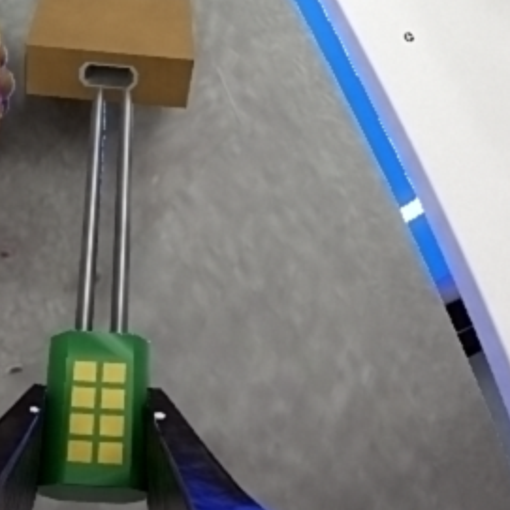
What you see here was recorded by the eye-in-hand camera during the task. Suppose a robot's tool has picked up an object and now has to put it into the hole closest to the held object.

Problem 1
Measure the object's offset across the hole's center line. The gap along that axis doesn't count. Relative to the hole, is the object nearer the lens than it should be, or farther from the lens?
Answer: Nearer

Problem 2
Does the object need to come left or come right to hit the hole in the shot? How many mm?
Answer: Left, 1.9 mm

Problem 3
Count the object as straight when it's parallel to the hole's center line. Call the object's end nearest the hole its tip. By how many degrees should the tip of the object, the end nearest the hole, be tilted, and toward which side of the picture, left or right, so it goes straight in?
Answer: 3° to the right

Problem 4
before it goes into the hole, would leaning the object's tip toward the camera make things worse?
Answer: yes

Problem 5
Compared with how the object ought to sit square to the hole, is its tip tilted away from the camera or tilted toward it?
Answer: Toward it
